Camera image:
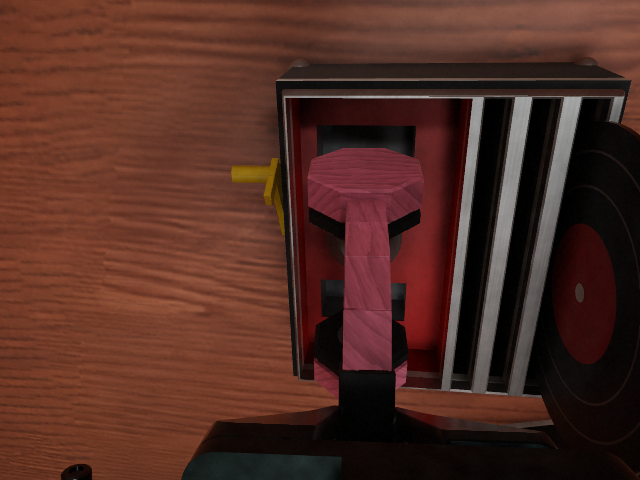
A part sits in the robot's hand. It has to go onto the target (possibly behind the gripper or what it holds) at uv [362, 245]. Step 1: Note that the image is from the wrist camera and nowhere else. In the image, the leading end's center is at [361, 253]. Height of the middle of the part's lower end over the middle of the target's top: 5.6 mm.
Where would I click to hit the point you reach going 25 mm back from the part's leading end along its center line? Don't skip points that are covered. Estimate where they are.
[362, 283]

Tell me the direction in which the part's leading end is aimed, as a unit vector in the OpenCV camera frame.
[0.06, -0.51, 0.86]

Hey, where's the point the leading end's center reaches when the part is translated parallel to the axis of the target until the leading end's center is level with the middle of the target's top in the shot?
[362, 248]

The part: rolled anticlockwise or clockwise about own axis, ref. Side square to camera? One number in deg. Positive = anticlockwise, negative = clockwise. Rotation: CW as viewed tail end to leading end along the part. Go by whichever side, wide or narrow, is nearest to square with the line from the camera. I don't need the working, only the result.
-2

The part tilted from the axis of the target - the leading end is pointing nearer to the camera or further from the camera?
Nearer

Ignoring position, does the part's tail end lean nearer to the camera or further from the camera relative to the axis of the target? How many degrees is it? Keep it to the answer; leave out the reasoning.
3° further

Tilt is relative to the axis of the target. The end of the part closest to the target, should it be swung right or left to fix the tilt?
It should be swung right.
